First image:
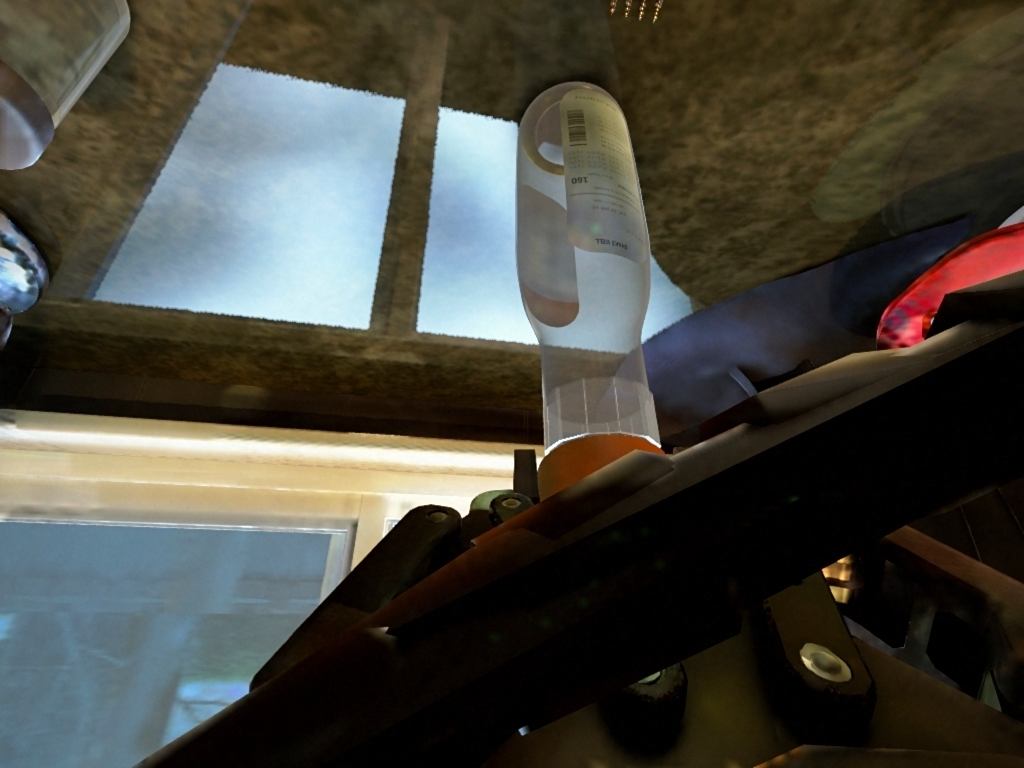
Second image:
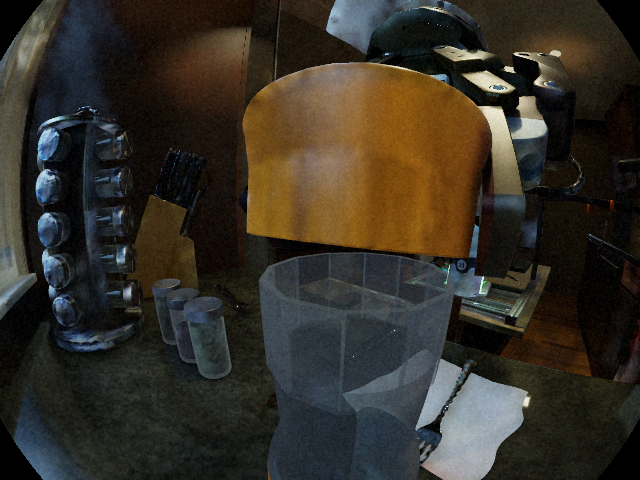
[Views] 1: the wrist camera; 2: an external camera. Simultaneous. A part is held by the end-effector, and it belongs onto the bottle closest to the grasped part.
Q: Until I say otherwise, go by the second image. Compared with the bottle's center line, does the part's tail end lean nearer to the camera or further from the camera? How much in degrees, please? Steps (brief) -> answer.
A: If it were straight, the part would be seen about 79° from end-on
It's seen about 88° from end-on
Its tail end leans 88 - 79 = 9° further from the camera, so its leading end points nearer to the camera
Answer: 9° further

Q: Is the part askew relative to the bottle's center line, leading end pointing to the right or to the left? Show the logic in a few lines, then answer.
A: Leading end at x=357, y=246
20 mm back along its center line: x=365, y=153
If it were straight, that would be at x=358, y=149
The difference has a component of 7.8 px to the right
At about 4.77 px/mm, that's 7.8 / 4.77 = 1.6 mm
Its tail end leans asin(1.6 / 20) = 5° that way, so its leading end points to the left
Answer: Left
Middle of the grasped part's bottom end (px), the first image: x=601, y=469
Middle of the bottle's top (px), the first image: x=601, y=453
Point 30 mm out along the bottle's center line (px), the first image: x=609, y=540
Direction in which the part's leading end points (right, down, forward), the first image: [0.00, -0.78, 0.63]
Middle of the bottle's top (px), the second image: x=358, y=272
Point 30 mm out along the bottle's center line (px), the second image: x=359, y=128
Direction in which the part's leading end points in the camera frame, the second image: [-0.10, 0.99, 0.02]
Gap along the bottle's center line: 5.6 mm
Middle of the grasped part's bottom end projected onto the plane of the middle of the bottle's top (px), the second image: x=356, y=272
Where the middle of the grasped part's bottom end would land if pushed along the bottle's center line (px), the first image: x=600, y=454
